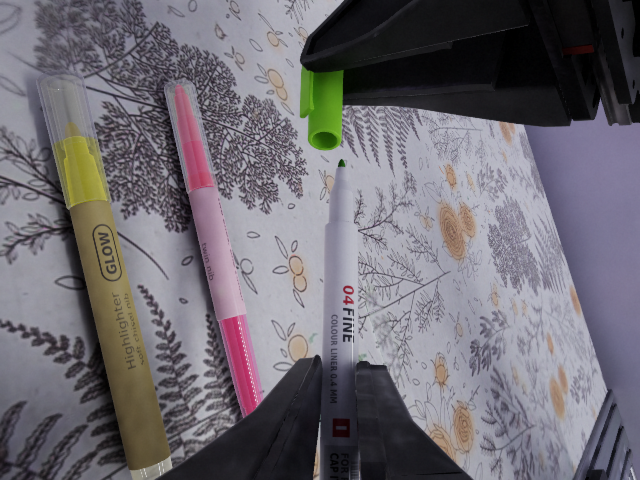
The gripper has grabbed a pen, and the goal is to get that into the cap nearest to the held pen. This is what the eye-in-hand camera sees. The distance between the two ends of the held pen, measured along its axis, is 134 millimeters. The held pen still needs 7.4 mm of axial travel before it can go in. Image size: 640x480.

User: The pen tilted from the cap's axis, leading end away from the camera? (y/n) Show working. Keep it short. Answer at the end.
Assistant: If it were straight, the pen would be seen about 53° from end-on
It's seen about 61° from end-on
Its rear end leans 61 - 53 = 8° away from the camera, so its leading end points toward the camera
Answer: no
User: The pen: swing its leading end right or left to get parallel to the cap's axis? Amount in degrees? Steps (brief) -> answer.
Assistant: Leading end at (341, 159)
50 mm back along its center line: (340, 311)
If it were straight, that would be at (338, 305)
The difference has a component of 2.0 px right
At about 3.53 px/mm, that's 2.0 / 3.53 = 0.6 mm
Its rear end leans asin(0.6 / 50) = 1° that way, so its leading end points left
Answer: right, 1°
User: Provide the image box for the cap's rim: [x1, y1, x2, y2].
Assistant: [311, 131, 337, 148]
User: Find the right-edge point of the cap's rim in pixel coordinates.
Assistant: (337, 140)
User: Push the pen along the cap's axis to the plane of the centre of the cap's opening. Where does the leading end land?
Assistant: (342, 140)
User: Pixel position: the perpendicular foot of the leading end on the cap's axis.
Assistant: (323, 158)
